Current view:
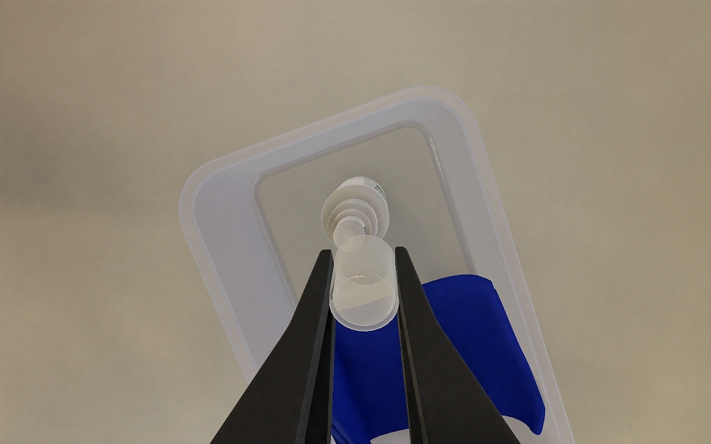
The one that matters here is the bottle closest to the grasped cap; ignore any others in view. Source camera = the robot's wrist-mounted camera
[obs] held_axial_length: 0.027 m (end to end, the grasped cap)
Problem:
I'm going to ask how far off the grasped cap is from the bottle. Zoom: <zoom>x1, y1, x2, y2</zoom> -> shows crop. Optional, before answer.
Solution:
<zoom>280, 210, 430, 360</zoom>
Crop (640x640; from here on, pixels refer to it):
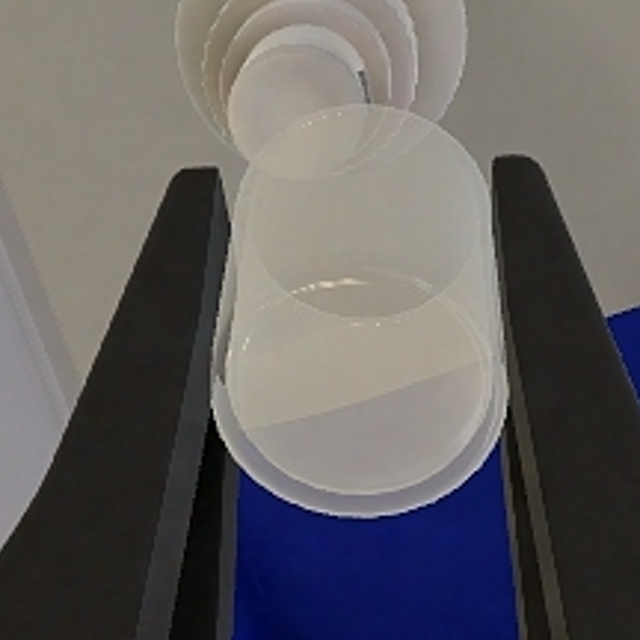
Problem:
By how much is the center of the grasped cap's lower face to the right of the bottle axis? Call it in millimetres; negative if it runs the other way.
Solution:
+7.3
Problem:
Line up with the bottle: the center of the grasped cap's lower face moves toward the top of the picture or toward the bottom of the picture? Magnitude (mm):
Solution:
up, 3.6 mm
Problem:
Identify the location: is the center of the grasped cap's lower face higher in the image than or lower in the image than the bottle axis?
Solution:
lower
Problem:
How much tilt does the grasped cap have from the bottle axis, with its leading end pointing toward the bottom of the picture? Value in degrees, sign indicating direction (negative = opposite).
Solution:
-14
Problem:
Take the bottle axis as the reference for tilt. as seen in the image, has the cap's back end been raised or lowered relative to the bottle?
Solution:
it's been lowered.
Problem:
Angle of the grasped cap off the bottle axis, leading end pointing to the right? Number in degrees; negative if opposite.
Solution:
-1
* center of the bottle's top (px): (295, 114)
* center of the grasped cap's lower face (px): (363, 217)
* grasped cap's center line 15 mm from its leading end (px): (360, 312)
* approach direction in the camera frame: [0.05, -0.17, 0.98]
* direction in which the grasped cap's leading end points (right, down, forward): [0.03, -0.40, 0.92]
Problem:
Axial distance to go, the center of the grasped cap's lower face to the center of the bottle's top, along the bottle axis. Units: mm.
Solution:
Unclear from nearly end-on: roughly 13 to 31 mm. A side view would settle it.
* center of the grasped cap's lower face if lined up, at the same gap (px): (277, 174)
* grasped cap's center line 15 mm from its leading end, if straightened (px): (357, 268)
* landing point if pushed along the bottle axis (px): (370, 151)
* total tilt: 14°
